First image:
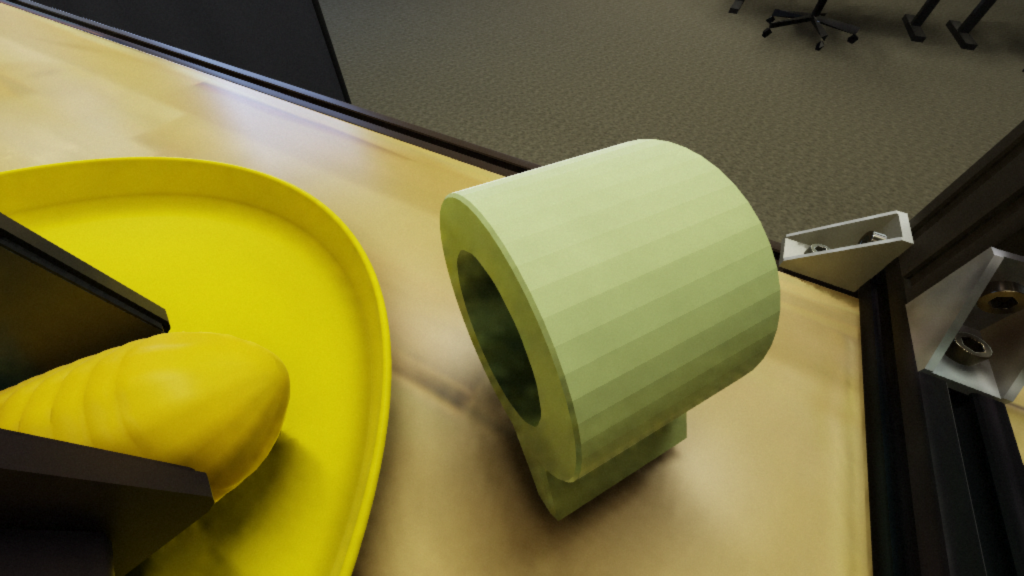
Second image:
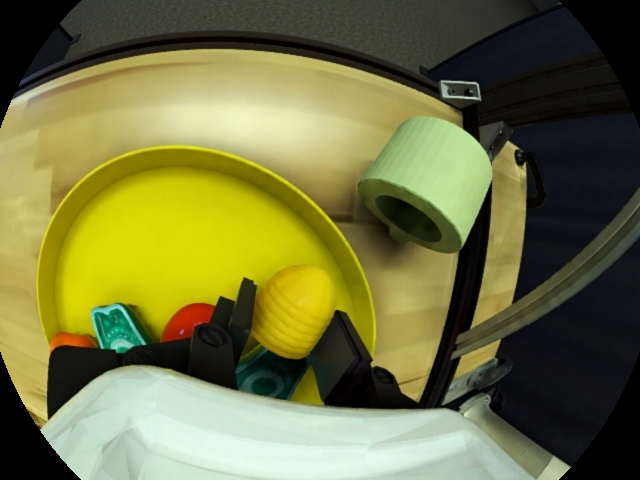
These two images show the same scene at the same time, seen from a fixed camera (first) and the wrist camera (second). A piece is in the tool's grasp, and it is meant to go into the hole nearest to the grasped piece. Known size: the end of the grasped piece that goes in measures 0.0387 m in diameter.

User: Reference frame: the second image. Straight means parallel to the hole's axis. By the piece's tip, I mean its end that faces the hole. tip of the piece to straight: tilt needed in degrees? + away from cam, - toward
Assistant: +9°

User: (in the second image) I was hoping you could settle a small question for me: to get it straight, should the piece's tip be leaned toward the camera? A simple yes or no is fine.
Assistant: No

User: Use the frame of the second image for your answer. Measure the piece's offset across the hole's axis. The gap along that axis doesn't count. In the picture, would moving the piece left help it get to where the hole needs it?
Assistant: No

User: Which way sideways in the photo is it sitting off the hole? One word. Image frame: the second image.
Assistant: left
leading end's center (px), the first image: (280, 366)
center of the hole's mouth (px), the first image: (493, 337)
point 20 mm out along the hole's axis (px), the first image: (401, 377)
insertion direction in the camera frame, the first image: [0.89, -0.35, 0.30]
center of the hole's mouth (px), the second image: (407, 220)
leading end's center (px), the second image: (323, 268)
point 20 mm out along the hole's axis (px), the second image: (387, 253)
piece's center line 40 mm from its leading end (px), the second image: (278, 327)
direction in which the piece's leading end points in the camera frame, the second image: [0.58, -0.81, -0.11]
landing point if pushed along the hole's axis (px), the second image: (373, 196)
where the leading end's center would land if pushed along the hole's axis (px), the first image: (461, 296)

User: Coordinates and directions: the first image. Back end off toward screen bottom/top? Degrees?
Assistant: Toward screen bottom, 7°

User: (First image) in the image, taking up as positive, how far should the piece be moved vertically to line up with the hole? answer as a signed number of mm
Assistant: -11.8 mm
